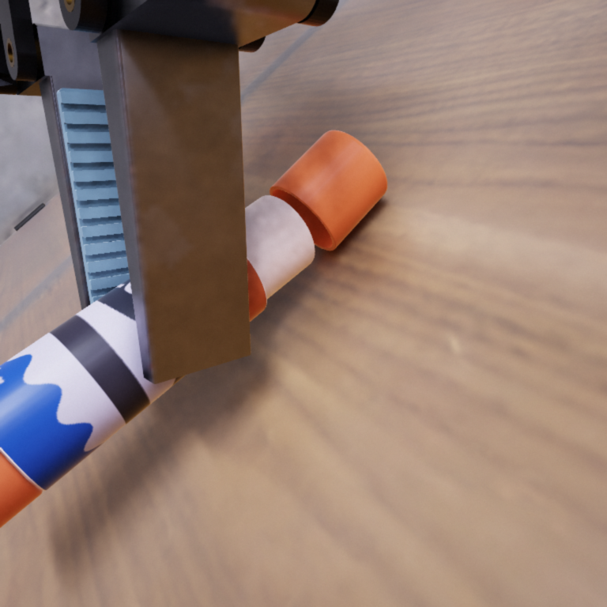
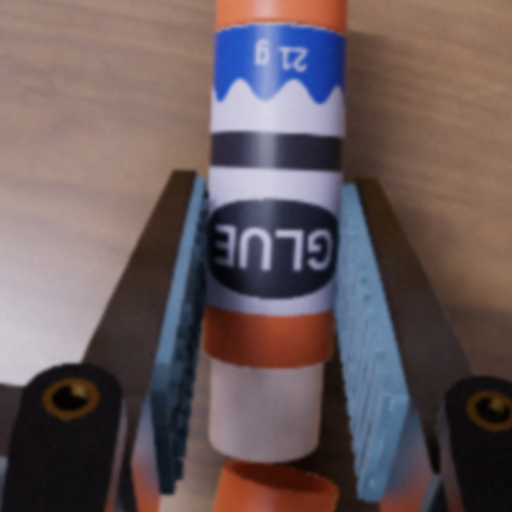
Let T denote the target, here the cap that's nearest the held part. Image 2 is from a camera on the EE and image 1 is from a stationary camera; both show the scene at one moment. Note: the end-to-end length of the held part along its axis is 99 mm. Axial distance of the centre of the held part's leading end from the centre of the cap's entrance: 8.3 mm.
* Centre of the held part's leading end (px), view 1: [284, 231]
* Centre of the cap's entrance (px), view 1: [302, 219]
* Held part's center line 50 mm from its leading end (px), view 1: [136, 342]
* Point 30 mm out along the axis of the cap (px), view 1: [232, 293]
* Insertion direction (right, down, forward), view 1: [0.66, -0.73, 0.18]
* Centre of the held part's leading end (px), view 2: [263, 439]
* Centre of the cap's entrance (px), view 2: [281, 476]
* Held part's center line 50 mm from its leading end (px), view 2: [274, 203]
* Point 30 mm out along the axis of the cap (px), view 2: [311, 346]
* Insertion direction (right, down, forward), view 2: [-0.22, 0.95, -0.20]
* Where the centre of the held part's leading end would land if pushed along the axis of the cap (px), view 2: [255, 475]
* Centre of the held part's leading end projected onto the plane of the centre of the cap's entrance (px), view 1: [304, 211]
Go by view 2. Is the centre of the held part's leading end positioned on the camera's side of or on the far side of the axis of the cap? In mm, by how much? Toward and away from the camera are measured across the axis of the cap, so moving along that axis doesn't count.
Camera's side, 5 mm
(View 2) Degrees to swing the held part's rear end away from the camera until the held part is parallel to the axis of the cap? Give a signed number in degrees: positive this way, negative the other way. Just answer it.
16
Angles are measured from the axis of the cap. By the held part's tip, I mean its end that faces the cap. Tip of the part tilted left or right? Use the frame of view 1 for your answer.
Right
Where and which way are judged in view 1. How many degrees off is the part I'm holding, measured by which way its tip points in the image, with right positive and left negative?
8°
